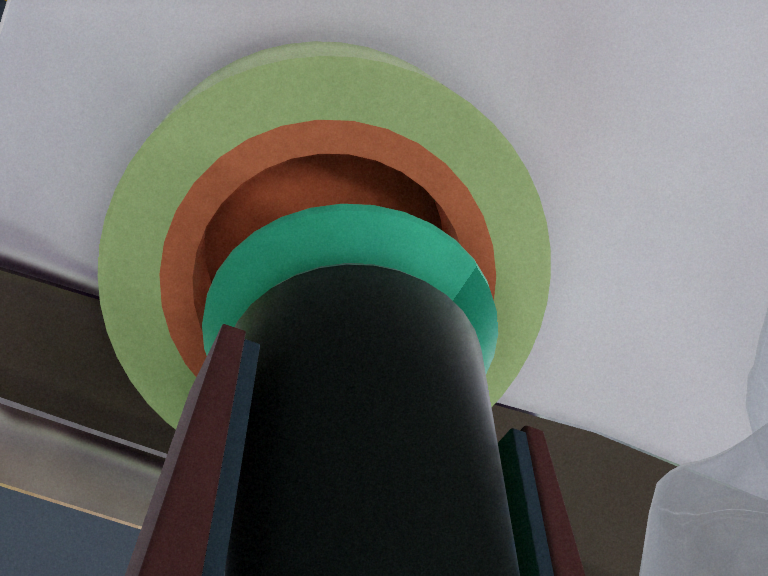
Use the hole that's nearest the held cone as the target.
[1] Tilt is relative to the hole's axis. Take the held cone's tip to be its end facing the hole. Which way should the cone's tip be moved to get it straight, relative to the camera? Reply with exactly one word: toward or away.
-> away

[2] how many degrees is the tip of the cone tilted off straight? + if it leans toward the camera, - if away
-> +13°

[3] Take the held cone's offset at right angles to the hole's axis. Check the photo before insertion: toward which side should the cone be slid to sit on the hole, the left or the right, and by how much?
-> The left, 2.9 mm

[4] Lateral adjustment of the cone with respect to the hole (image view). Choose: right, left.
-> Left

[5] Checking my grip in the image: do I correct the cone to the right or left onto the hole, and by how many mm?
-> Left, 2.9 mm

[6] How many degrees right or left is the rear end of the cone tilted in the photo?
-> 6° left.

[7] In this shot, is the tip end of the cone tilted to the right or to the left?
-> It's tilted to the right.

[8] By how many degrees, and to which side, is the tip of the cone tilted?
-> 6° to the right

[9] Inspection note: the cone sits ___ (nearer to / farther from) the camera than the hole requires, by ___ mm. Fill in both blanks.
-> Farther from, 4.6 mm

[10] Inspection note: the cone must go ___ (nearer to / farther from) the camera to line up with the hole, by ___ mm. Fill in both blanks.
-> Nearer to, 4.6 mm
